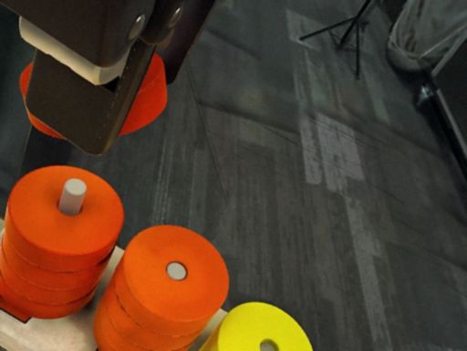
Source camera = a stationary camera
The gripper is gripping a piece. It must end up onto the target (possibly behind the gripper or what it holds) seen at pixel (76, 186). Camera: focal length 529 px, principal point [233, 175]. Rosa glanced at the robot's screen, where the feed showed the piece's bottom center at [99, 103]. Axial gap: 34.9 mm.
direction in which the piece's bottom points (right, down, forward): [0.01, 0.79, 0.61]
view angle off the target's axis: 41°
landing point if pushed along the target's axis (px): [74, 185]
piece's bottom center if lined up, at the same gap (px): [101, 104]
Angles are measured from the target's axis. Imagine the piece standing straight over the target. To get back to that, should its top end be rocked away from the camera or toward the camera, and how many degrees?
Toward the camera, 8 degrees.
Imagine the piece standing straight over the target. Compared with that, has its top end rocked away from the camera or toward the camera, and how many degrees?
Away from the camera, 8 degrees.
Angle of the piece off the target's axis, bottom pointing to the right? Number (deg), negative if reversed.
24
